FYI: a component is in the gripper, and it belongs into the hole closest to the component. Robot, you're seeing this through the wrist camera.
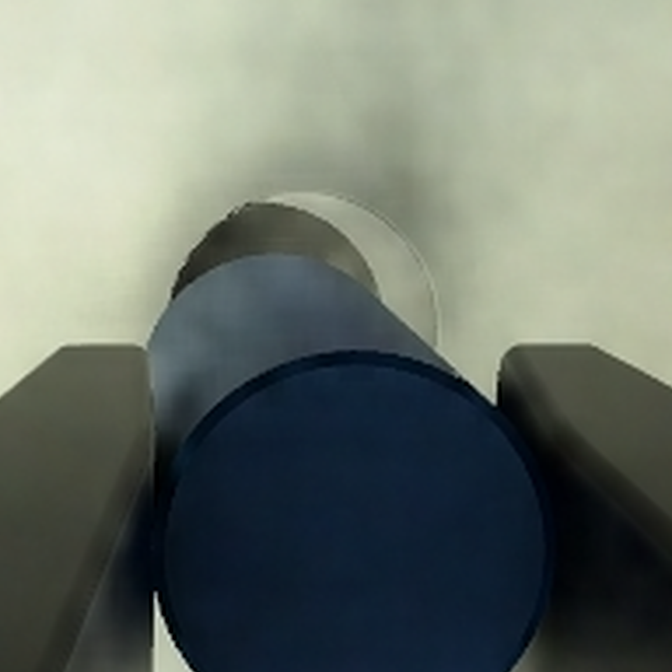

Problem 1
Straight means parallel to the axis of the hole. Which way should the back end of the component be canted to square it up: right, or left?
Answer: It should be canted right.

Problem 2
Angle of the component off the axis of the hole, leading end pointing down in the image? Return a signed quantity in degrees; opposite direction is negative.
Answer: -5.8

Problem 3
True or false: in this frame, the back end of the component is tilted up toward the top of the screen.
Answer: False

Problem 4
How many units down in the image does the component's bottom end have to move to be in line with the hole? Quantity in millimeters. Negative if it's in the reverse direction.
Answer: -4

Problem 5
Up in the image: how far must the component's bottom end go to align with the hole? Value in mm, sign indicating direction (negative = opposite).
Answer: 4
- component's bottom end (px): (274, 388)
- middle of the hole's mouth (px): (303, 328)
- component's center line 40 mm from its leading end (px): (334, 512)
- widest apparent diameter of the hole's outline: 273 px
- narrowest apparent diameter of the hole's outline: 262 px
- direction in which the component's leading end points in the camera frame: [0.00, -0.13, 0.99]

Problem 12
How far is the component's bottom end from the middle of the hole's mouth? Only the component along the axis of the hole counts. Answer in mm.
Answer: Hard to tell when looking along the axis: roughly 0 to 15 mm. A look from the side would settle it.
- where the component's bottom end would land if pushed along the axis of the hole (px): (255, 385)
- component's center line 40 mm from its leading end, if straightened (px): (449, 418)
